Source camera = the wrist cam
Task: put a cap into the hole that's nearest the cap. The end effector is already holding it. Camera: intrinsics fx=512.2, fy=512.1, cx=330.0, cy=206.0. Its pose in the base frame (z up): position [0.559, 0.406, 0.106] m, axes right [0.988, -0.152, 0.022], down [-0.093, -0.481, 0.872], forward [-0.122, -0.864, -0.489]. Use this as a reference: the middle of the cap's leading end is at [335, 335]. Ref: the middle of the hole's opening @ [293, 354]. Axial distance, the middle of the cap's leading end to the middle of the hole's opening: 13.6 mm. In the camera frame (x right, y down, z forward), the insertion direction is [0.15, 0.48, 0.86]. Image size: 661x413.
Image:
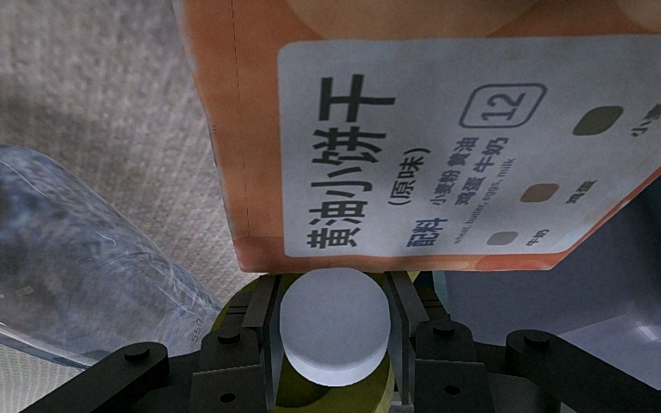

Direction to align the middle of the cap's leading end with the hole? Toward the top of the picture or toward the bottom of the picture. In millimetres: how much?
down, 2.2 mm
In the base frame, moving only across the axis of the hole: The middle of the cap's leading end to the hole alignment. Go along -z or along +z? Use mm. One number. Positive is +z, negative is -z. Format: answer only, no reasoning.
1.9
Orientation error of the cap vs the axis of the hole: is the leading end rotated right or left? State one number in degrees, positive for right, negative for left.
-8
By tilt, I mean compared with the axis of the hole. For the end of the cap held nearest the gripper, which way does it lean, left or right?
right
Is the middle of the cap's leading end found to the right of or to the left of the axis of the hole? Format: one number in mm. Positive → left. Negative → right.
-15.7
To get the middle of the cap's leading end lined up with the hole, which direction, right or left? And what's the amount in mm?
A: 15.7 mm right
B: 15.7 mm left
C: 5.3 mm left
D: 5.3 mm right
B
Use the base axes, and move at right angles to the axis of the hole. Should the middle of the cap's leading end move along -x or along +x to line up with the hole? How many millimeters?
-x, 15.7 mm
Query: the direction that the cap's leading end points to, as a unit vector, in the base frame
[-0.13, -0.98, 0.14]
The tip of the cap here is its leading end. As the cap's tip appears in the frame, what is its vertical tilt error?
Tip tilted down
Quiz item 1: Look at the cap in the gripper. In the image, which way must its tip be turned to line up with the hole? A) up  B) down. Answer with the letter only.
A
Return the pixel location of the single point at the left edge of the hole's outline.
[245, 356]
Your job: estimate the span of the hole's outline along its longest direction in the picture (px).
104 px
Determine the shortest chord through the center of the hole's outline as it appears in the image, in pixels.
96 px
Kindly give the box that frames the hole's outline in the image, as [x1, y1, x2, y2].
[245, 306, 343, 408]
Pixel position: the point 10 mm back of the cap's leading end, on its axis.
[334, 320]
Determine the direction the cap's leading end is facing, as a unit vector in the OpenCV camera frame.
[0.02, 0.61, 0.79]
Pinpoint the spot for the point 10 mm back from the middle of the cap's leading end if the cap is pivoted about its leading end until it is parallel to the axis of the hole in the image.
[330, 325]
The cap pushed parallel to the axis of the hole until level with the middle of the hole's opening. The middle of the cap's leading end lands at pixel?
[341, 345]
